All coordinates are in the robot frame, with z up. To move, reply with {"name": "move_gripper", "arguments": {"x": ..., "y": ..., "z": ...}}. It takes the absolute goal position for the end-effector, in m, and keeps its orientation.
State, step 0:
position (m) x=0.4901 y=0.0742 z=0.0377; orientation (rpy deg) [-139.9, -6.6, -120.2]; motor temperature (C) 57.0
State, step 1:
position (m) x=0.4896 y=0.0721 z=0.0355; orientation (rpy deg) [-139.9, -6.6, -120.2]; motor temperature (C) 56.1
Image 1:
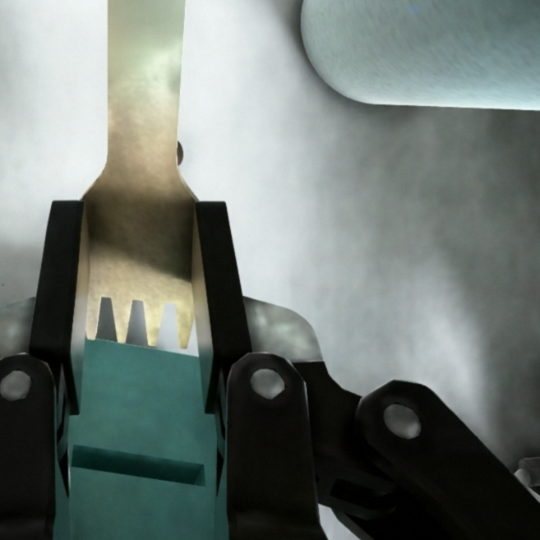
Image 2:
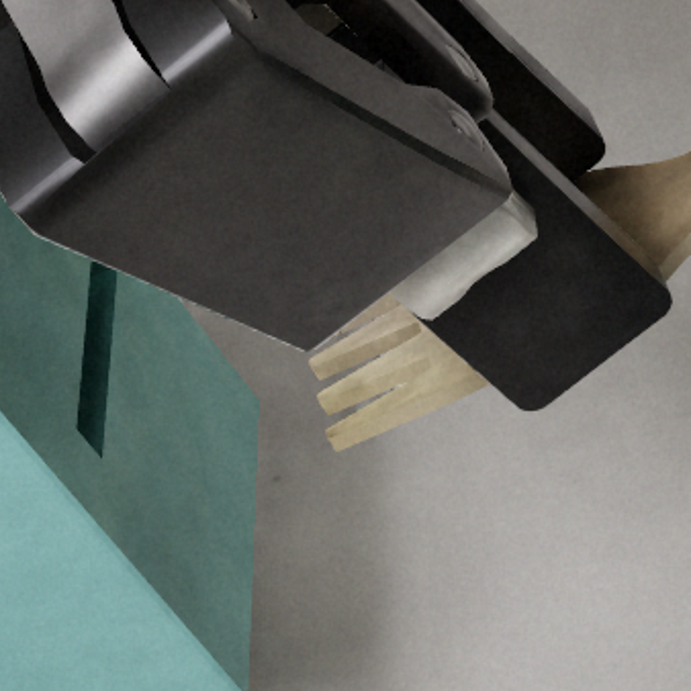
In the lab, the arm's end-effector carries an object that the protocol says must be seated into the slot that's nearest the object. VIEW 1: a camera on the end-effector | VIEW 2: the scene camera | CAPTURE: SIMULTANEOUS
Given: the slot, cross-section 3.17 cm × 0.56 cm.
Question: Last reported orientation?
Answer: [-139.9, -6.6, -120.2]
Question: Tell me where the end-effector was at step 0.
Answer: x=0.4901 y=0.0742 z=0.0377
